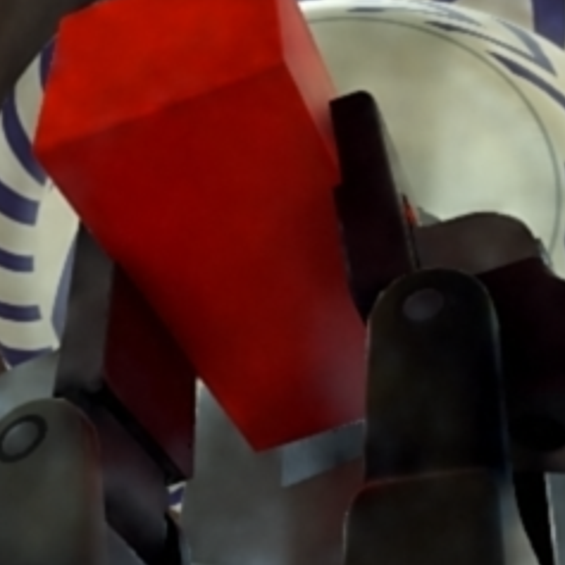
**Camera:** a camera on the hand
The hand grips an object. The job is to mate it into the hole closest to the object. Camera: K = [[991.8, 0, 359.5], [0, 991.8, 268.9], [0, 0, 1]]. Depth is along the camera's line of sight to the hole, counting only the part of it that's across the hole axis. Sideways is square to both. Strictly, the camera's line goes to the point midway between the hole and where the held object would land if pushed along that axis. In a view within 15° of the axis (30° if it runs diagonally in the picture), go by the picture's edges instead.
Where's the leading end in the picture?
(338, 353)
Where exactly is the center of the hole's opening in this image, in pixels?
(363, 387)
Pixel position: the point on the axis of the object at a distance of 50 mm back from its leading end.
(195, 103)
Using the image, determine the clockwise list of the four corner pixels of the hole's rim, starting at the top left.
(285, 365), (439, 296), (459, 415), (279, 489)
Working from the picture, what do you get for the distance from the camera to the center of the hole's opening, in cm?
16.2 cm
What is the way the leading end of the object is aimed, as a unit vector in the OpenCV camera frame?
[0.33, 0.67, 0.67]
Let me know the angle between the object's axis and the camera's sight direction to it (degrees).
44.3°
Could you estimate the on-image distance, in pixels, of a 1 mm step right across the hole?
6.2
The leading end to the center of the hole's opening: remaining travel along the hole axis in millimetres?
9.4 mm
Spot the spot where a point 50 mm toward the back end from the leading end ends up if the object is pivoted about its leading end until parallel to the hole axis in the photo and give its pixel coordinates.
(153, 90)
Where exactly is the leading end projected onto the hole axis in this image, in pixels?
(335, 347)
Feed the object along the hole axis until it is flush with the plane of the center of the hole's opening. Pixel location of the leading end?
(366, 393)
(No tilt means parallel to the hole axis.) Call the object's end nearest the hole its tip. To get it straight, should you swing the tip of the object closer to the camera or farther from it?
closer
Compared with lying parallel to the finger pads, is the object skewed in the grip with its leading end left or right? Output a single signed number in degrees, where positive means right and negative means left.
+0.9
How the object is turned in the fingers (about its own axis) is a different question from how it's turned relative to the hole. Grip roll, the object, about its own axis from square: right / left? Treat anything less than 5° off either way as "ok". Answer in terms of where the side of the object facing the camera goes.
ok
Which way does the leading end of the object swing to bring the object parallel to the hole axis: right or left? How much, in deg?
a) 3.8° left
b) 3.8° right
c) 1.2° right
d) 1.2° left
b
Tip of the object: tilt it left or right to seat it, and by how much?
Right by 3.8°
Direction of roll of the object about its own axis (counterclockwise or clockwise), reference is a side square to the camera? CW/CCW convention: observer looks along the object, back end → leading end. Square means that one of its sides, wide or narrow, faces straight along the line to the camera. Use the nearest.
Clockwise
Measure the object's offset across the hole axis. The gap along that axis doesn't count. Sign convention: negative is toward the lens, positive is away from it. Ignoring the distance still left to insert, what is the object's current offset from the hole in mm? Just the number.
-1.8
